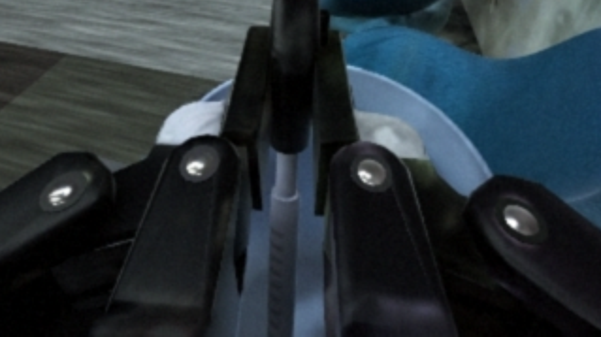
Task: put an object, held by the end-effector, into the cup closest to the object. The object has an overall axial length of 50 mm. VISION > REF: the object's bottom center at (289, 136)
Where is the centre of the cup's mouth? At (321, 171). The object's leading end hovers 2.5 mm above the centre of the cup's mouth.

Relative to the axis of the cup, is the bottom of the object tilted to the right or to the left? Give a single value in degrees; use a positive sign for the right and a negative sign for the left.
-1

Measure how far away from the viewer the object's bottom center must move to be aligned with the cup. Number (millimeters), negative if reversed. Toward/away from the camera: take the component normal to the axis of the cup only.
-8.0

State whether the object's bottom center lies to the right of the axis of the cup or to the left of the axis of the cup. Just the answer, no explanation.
Left

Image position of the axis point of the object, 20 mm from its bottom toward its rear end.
(291, 83)

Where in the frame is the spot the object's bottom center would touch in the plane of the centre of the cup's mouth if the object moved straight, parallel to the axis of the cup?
(288, 142)

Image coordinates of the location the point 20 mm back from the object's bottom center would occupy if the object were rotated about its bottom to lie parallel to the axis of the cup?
(290, 83)
